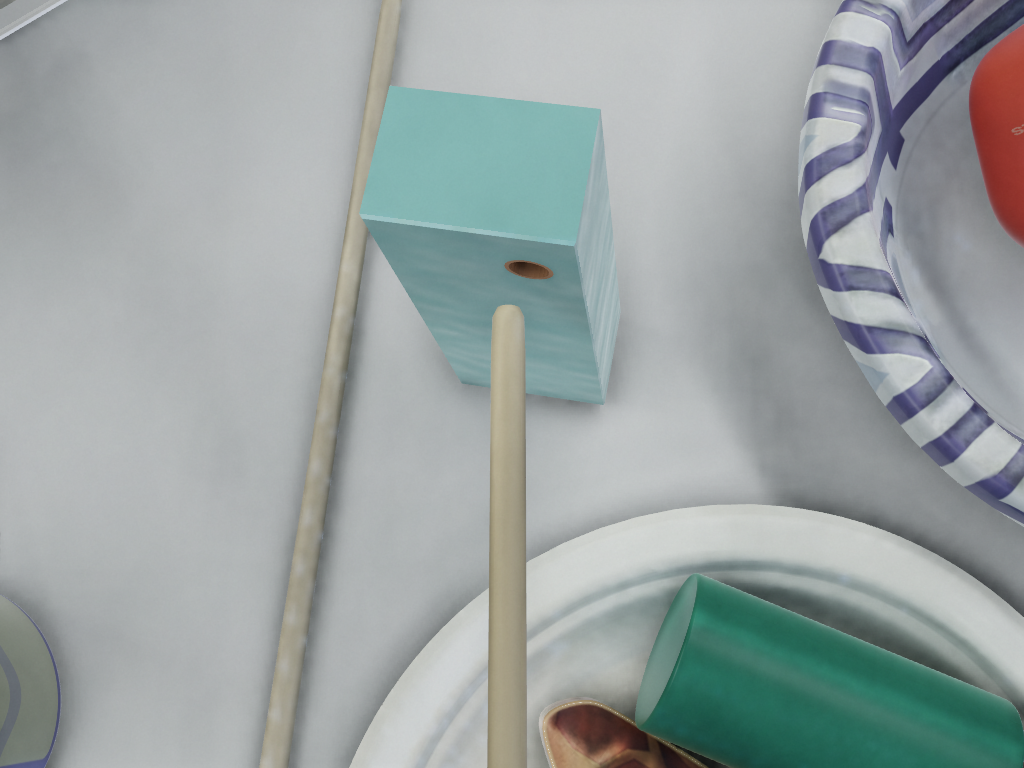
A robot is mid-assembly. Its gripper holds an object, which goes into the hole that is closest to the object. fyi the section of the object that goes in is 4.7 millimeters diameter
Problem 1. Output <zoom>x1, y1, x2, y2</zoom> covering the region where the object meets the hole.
<zoom>350, 170, 640, 460</zoom>
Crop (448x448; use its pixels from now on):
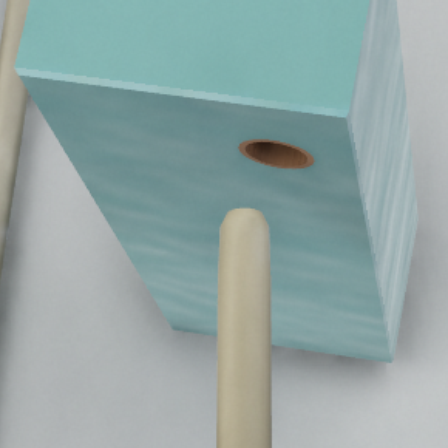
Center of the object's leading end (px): [244, 215]
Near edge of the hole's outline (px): [278, 143]
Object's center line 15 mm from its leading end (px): [244, 373]
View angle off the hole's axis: 70°
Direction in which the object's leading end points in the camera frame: [0.00, -0.95, 0.32]
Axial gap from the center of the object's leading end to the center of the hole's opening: 7.3 mm
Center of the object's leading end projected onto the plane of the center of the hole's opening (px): [259, 140]
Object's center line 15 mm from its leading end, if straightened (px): [213, 373]
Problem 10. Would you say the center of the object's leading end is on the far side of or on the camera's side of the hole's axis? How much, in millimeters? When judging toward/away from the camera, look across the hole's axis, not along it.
Camera's side, 2.7 mm
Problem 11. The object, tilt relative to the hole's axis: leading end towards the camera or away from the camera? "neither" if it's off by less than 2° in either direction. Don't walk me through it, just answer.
Away
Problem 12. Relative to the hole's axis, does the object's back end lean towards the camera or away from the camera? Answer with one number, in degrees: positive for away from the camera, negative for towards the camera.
-5
